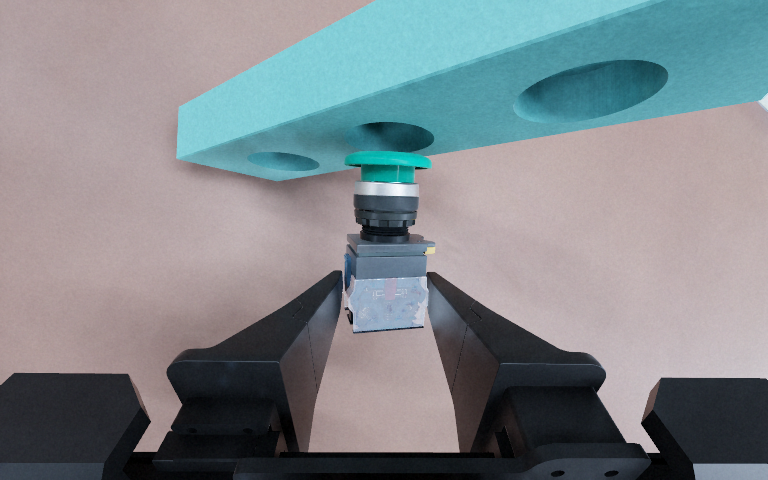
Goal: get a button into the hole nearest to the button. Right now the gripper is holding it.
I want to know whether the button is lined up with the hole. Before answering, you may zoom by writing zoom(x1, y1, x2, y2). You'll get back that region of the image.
zoom(230, 0, 580, 350)
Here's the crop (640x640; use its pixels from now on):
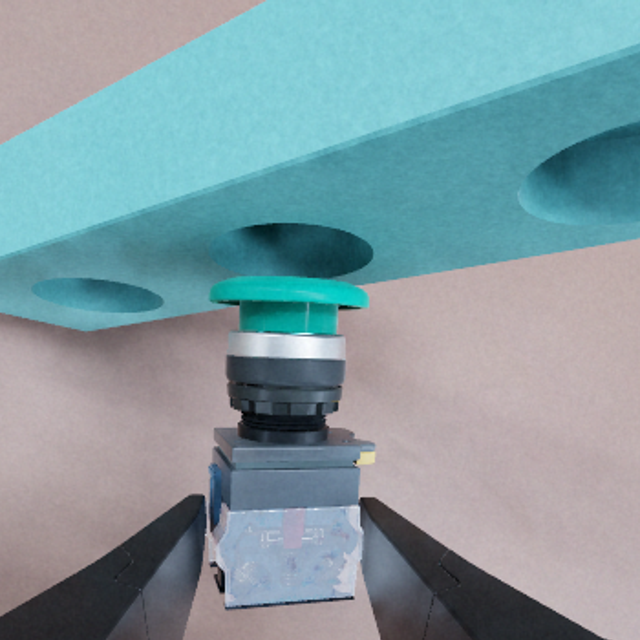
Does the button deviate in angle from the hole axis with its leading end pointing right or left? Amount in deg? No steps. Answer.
Right, 1°
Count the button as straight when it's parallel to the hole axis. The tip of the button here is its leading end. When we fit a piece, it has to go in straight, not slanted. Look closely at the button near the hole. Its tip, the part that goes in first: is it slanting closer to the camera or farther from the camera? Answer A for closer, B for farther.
A
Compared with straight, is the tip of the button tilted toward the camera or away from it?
The tip is tilted 12° toward the camera.
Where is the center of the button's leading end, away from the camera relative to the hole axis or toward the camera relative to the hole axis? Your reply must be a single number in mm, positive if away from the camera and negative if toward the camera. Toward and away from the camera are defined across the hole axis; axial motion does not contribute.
-2
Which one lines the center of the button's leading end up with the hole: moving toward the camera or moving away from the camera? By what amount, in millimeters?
Away, 2 mm
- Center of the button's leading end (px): x=289, y=279
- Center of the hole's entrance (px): x=290, y=255
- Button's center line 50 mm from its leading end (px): x=281, y=478
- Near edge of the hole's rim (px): x=291, y=223
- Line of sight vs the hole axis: 71°
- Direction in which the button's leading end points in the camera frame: [0.04, -0.98, -0.17]
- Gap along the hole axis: 6 mm
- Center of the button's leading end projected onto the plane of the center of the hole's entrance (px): x=290, y=253
